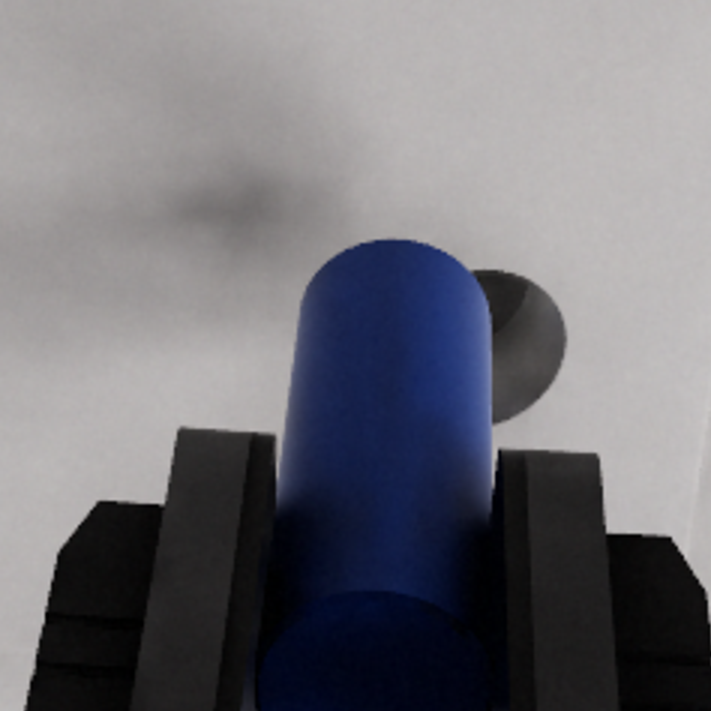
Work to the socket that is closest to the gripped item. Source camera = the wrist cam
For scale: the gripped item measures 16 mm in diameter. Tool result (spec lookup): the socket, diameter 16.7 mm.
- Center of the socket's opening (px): (475, 351)
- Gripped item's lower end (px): (394, 320)
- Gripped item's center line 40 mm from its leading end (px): (377, 609)
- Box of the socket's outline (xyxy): [385, 271, 564, 429]
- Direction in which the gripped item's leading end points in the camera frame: [0.06, -0.50, 0.87]
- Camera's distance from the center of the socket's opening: 21.0 cm
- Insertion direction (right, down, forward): [-0.15, -0.50, 0.85]
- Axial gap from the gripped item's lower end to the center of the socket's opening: 12 mm
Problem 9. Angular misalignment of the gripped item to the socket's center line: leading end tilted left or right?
Right
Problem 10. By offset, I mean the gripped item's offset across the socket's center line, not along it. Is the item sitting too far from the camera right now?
No
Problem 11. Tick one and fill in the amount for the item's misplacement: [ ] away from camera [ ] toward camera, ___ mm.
Toward camera, 14 mm
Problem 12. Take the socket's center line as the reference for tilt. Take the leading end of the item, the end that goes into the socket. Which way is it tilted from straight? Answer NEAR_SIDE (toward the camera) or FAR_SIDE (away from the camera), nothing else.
FAR_SIDE
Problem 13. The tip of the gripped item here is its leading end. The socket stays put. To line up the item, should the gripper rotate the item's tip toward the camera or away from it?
Rotate the tip 4.7° toward the camera.
